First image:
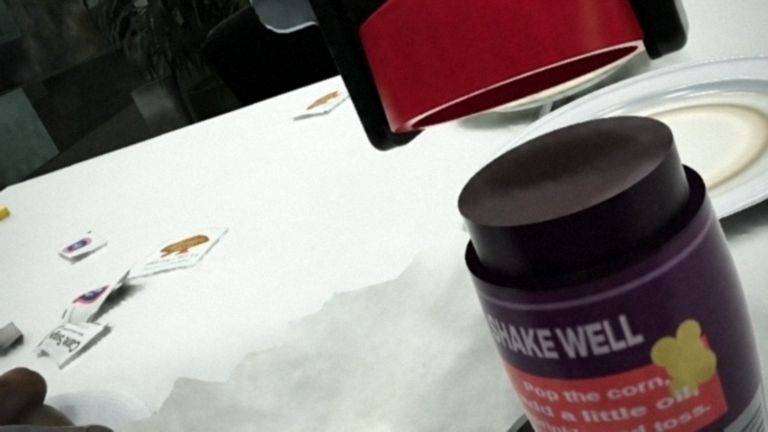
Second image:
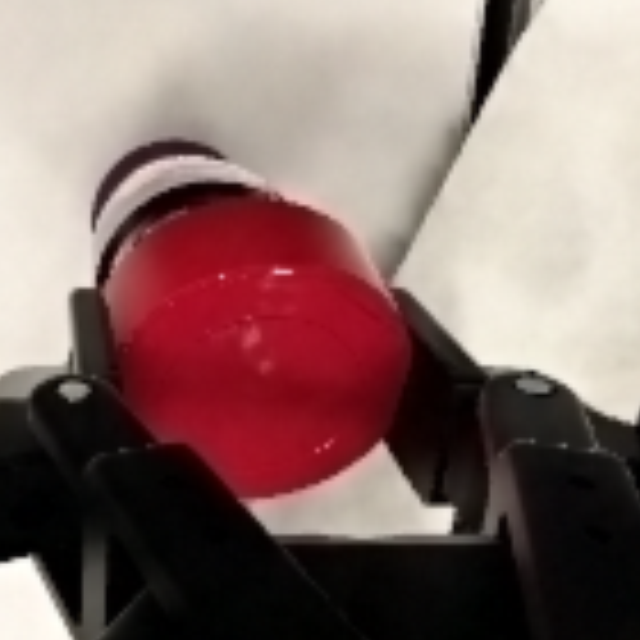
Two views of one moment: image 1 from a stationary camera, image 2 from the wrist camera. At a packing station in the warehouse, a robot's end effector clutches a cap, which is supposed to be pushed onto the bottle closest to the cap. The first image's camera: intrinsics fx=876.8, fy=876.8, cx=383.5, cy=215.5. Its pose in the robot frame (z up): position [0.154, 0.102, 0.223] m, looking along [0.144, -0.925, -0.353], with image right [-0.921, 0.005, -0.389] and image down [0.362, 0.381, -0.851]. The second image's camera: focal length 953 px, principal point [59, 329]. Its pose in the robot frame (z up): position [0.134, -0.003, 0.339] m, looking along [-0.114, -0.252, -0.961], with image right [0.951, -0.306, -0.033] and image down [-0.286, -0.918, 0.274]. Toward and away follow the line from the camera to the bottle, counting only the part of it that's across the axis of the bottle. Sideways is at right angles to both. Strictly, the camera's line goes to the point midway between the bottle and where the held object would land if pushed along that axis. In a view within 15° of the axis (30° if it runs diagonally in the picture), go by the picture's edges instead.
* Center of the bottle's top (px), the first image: [560, 167]
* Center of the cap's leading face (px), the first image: [522, 89]
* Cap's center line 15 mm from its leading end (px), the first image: [495, 10]
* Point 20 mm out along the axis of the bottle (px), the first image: [525, 71]
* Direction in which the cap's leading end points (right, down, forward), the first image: [0.32, 0.95, 0.00]
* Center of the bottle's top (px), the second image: [216, 310]
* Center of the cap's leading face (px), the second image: [235, 320]
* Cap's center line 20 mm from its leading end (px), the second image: [258, 395]
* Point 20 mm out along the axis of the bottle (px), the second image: [230, 339]
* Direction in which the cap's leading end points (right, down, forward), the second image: [-0.03, -0.60, 0.80]
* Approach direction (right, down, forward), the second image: [0.03, -0.27, 0.96]
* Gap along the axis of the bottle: 17.9 mm
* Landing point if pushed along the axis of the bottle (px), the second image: [222, 296]
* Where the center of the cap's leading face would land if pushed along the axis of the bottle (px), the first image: [553, 175]
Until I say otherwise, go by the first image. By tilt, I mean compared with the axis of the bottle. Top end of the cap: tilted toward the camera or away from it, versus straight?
Away
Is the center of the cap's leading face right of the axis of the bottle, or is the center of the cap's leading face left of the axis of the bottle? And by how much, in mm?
Left, 1.7 mm
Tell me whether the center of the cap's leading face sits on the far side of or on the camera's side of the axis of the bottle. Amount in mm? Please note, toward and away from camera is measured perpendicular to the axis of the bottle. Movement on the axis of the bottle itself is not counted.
Camera's side, 2.4 mm
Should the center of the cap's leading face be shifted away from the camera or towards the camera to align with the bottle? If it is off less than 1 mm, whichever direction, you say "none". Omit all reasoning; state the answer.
Away
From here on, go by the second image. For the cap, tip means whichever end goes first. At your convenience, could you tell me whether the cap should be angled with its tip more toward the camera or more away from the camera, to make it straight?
Away
